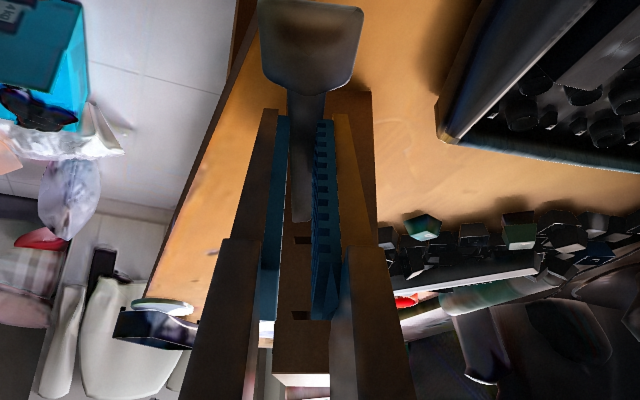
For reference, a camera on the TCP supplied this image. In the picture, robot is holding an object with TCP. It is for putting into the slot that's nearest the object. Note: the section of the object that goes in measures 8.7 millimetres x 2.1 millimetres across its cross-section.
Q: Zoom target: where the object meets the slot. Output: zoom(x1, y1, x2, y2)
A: zoom(220, 100, 410, 290)
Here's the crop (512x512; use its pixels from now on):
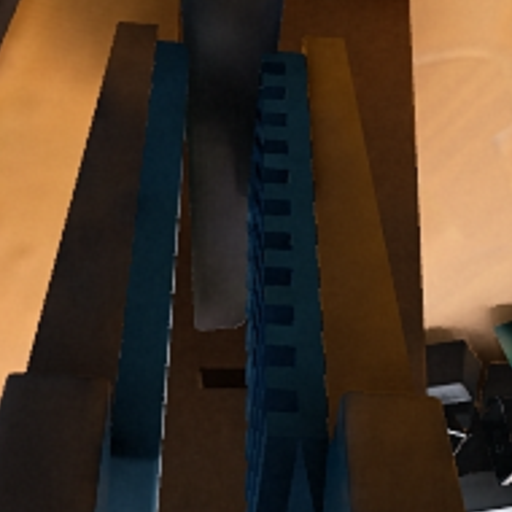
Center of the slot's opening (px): x=236, y=378
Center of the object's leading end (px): x=219, y=327
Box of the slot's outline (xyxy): [197, 367, 274, 389]
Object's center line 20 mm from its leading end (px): x=227, y=168
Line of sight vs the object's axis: 49°
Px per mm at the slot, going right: 8.1
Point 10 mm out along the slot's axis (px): x=232, y=347
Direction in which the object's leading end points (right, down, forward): [-0.07, 0.79, 0.61]
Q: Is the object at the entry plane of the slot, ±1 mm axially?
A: No
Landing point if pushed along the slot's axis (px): x=230, y=400
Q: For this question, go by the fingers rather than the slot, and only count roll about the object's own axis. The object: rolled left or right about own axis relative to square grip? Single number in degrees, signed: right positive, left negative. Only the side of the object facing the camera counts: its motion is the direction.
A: 0
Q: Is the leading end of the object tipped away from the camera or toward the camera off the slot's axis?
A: Toward
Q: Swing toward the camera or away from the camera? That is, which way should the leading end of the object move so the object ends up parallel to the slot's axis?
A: Away
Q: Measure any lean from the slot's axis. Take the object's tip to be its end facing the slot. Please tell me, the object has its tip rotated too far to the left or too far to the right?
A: Too far to the left.
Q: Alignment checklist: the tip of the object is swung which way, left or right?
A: left
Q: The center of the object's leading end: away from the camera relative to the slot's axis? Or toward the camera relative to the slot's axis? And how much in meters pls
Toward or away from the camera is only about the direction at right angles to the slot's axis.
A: 0.0028 m toward
